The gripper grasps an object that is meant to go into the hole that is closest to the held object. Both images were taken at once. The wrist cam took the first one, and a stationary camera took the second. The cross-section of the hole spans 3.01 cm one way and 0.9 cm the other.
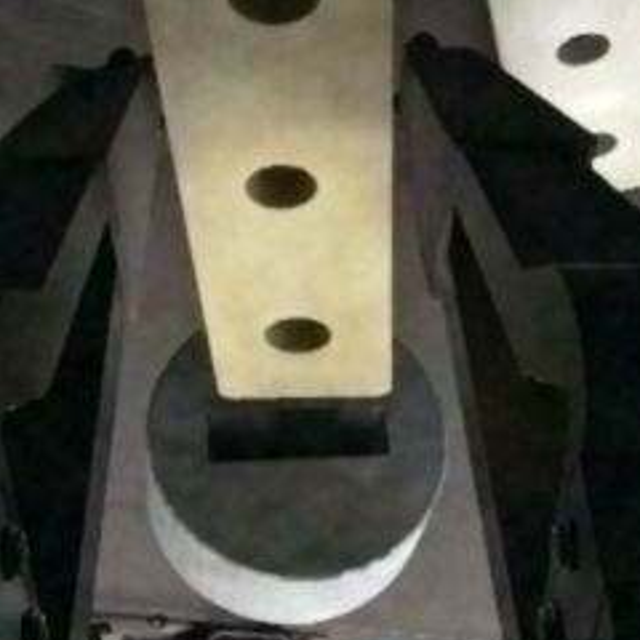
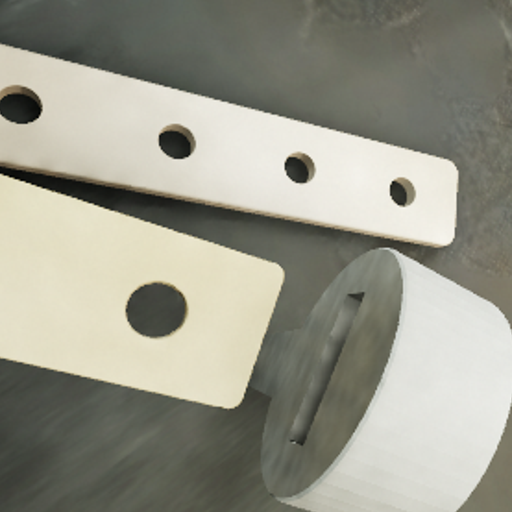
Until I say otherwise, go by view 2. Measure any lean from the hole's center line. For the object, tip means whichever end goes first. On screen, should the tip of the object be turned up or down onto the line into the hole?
down

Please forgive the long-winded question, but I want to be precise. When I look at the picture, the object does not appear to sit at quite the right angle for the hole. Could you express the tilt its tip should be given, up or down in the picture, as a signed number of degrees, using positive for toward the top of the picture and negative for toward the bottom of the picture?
-8°

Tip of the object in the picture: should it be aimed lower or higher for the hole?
lower

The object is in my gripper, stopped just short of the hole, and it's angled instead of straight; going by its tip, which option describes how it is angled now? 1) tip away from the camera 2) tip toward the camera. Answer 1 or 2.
2

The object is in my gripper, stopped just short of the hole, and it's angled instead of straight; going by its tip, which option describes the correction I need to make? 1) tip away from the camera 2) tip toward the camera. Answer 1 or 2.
1

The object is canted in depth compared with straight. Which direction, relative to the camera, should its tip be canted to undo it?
Away from the camera

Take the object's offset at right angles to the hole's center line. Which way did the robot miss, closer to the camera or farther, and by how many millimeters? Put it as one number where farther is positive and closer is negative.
+4 mm

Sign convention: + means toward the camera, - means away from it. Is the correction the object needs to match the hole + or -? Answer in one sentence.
The correction is +.
